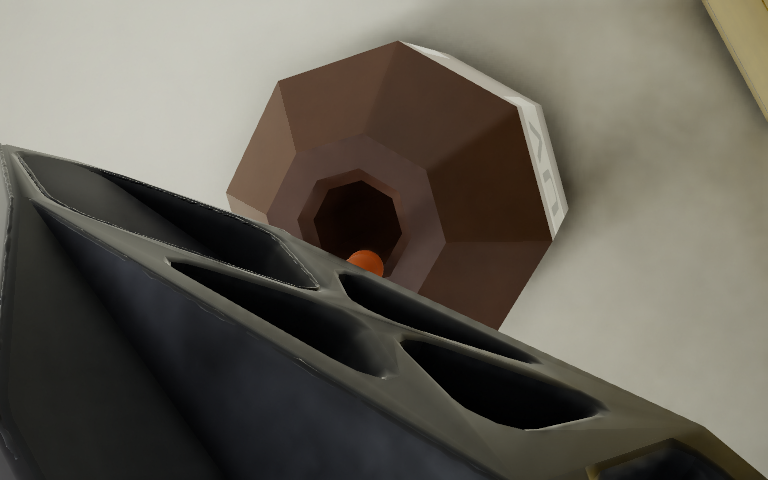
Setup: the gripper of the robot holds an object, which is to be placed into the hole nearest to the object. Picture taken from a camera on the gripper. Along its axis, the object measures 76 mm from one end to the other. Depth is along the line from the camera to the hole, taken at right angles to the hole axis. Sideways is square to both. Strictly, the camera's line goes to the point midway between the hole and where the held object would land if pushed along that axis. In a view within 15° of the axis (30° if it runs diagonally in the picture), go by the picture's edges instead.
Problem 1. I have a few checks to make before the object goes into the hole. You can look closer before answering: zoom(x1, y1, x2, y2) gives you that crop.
zoom(260, 140, 550, 430)
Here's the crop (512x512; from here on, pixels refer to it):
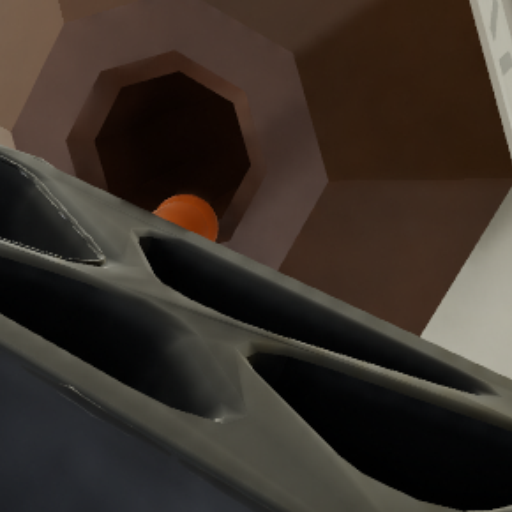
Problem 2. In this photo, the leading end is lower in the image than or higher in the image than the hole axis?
Lower
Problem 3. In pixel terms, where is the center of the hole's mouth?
(164, 155)
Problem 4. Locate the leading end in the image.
(194, 220)
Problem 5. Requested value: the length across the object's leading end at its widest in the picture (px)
61 px
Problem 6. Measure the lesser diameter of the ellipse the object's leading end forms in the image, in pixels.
56 px
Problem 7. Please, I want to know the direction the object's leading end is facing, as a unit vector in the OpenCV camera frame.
[0.28, -0.16, 0.95]
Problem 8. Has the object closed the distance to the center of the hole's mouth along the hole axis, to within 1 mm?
Yes
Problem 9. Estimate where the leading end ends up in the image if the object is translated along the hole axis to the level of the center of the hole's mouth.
(197, 219)
